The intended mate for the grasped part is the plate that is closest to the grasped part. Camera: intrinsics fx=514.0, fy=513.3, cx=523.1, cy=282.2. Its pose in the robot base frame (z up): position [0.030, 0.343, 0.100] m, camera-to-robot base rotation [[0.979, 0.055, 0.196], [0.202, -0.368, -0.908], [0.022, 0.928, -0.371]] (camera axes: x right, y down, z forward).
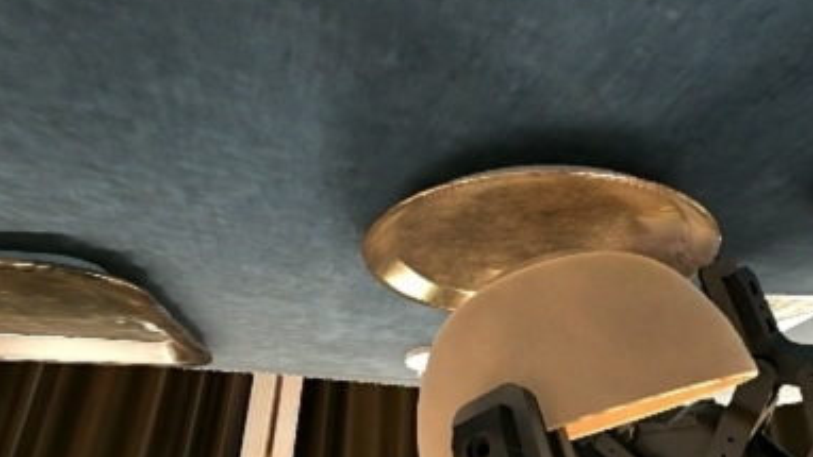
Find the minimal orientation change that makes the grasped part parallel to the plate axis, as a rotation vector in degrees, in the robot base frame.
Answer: [2, -15, 0]
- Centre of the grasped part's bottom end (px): (542, 279)
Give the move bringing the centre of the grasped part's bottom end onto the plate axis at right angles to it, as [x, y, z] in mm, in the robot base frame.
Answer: [1.9, -9.0, 0.0]
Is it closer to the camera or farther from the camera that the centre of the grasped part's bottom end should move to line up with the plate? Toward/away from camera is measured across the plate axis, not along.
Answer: Farther
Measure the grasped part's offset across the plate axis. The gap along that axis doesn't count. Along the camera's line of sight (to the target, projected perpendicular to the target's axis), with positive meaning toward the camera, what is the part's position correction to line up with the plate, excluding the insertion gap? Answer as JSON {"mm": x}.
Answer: {"mm": -9.2}
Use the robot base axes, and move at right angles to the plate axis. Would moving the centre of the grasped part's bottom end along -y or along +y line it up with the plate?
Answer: -y
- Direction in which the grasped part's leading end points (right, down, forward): [-0.28, -0.90, 0.33]
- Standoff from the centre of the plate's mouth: 9.3 mm
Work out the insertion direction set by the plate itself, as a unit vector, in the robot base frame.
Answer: [0.00, 0.00, -1.00]
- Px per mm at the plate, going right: 2.5
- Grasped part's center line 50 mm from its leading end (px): (584, 407)
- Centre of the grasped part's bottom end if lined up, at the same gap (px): (542, 288)
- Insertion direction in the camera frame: [-0.02, -0.93, 0.37]
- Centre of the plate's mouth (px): (541, 266)
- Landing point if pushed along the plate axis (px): (542, 257)
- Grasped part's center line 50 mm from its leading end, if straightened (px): (548, 413)
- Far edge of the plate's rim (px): (543, 316)
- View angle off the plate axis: 67 deg
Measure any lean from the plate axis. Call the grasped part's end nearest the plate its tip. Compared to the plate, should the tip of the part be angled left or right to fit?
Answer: Right.
